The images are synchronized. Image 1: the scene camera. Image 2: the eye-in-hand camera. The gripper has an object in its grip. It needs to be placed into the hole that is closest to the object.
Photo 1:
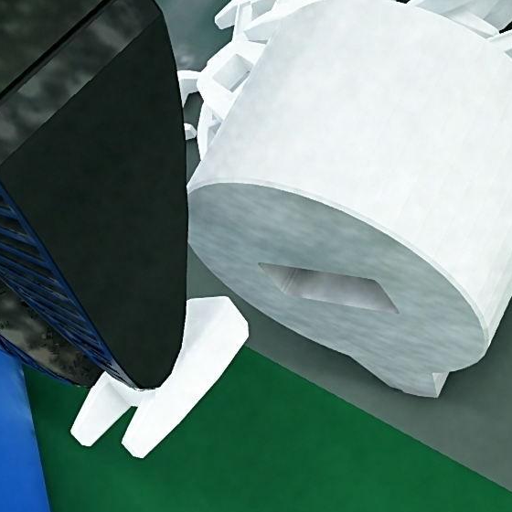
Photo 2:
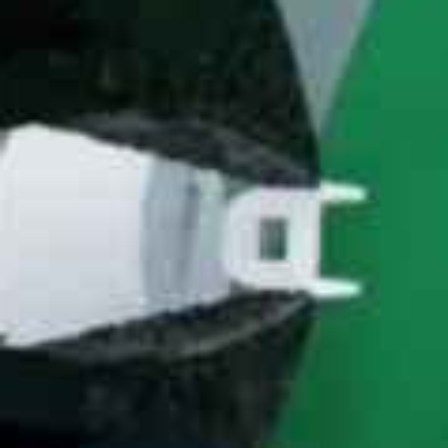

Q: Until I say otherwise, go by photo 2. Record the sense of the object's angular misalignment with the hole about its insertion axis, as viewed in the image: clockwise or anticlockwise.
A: anticlockwise

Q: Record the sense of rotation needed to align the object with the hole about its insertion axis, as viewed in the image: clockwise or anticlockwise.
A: clockwise

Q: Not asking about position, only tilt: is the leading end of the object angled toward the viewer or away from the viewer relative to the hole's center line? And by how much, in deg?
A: away, 16.1 degrees

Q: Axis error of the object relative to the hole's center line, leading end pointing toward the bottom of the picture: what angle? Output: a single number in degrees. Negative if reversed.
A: +0.6

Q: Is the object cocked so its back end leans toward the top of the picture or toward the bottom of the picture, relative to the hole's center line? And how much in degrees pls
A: up, 0.6 degrees

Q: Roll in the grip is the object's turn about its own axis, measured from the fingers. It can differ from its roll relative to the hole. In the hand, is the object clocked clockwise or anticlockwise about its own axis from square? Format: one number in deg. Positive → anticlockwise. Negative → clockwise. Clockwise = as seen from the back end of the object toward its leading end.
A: -2.0

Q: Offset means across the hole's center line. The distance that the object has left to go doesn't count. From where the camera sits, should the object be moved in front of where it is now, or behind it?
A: behind

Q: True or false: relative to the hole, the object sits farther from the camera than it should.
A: False
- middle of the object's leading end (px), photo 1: (220,311)
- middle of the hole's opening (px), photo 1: (326,287)
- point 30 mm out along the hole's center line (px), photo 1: (252,434)
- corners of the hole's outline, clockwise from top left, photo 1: (255,261), (376,279), (401,315), (284,294)
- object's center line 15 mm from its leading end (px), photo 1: (161,372)
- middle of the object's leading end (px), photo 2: (230,238)
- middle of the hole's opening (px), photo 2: (186,234)
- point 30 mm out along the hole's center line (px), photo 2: (311,238)
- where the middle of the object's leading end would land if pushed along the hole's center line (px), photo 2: (163,236)
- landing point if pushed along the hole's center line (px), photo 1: (260,235)
